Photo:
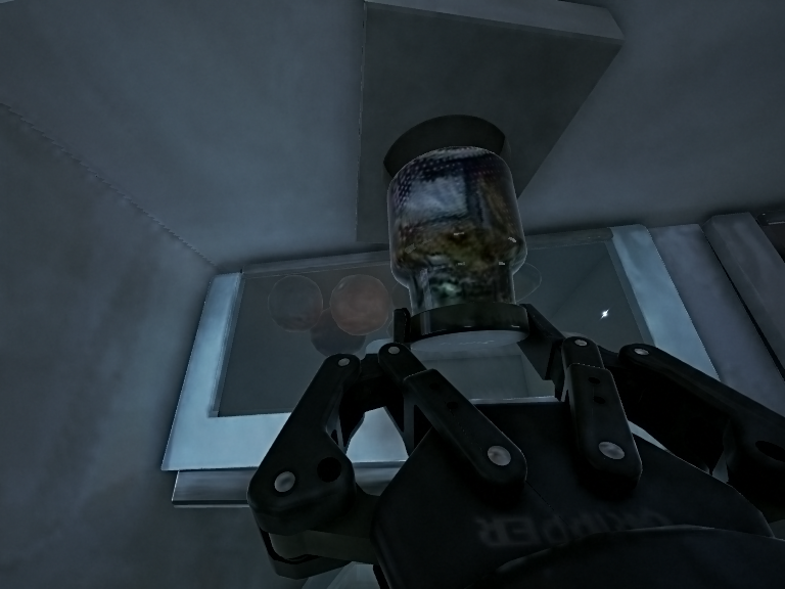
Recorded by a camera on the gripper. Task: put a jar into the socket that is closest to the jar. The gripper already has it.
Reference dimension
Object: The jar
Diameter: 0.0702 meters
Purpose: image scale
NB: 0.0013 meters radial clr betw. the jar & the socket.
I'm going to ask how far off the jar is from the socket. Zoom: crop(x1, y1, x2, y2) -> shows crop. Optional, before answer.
crop(230, 120, 590, 480)
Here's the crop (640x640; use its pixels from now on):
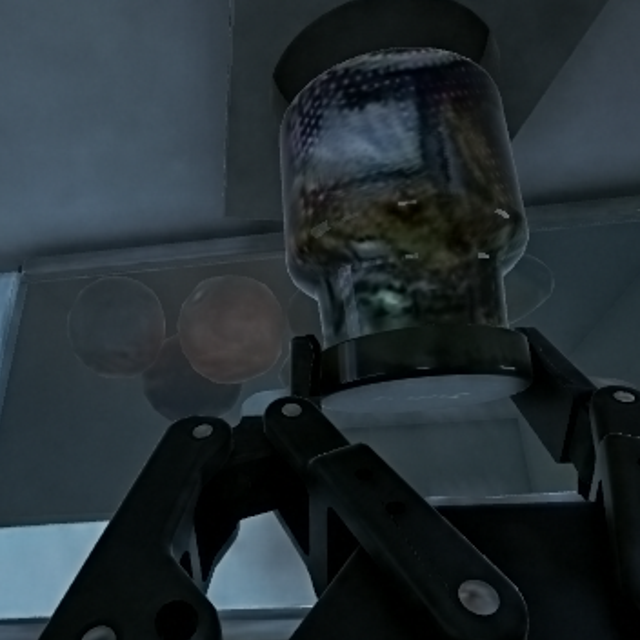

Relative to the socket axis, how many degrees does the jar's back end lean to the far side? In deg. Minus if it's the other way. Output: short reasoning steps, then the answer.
If it were straight, the jar would be seen about 47° from end-on
It's seen about 54° from end-on
Its back end leans 54 - 47 = 7° to the far side, so its leading end points to the near side
Answer: 7

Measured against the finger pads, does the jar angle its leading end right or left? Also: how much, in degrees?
0°

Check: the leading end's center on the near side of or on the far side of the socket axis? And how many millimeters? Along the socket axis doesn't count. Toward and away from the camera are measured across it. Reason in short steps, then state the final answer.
Leading end at [385, 122], socket at [382, 97]
Gap along the axis ≈ 5.8 mm
Pushed straight in, it lands at [384, 109]
Its miss has a component of 11.9 px to the far side
Scale that way ≈ 2.27 px/mm
Offset = 11.9 / 2.27 = 5.2 mm
Answer: 5.2 mm to the far side
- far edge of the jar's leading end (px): [392, 176]
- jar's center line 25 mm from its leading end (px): [394, 189]
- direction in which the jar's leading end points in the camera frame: [-0.05, -0.95, 0.32]
